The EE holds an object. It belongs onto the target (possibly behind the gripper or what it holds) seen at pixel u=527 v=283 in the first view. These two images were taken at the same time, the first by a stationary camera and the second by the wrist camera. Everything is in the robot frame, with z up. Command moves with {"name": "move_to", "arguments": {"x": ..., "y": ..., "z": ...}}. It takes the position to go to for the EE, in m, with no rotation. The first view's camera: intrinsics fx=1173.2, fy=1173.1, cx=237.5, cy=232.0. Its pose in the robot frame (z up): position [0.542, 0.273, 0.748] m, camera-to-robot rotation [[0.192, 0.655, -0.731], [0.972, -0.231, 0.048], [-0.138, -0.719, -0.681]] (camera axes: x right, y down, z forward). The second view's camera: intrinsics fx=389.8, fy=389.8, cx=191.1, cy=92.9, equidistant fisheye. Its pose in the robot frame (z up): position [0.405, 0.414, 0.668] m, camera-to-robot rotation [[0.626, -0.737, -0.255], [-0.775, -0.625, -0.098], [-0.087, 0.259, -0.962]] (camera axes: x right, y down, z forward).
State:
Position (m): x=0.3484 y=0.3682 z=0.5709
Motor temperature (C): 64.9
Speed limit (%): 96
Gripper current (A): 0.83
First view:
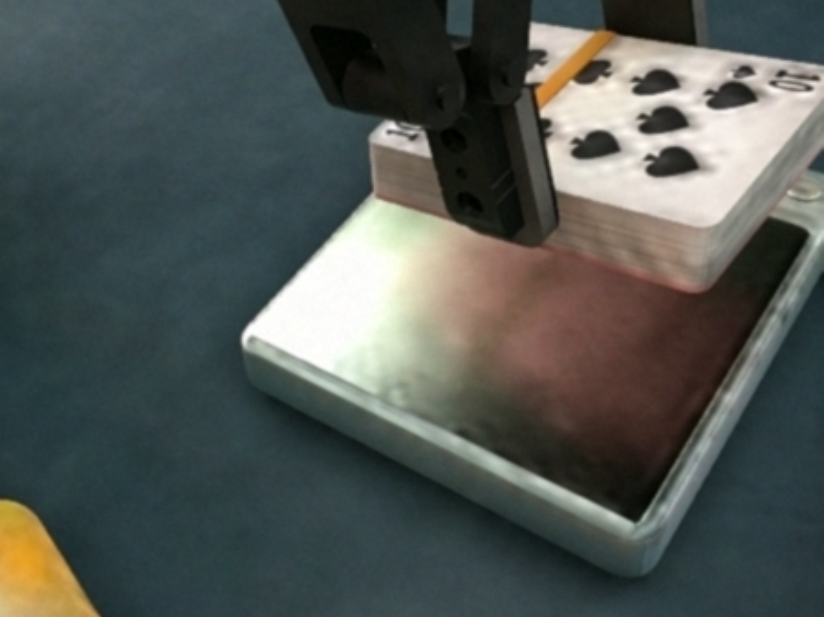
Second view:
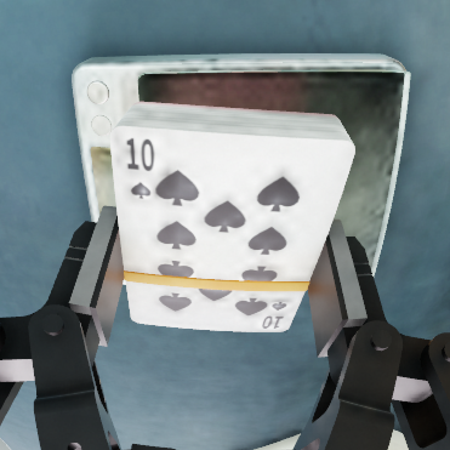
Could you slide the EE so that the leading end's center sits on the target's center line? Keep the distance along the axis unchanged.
{"name": "move_to", "arguments": {"x": 0.3576, "y": 0.3510, "z": 0.5709}}

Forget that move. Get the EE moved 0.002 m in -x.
{"name": "move_to", "arguments": {"x": 0.3464, "y": 0.3682, "z": 0.5709}}
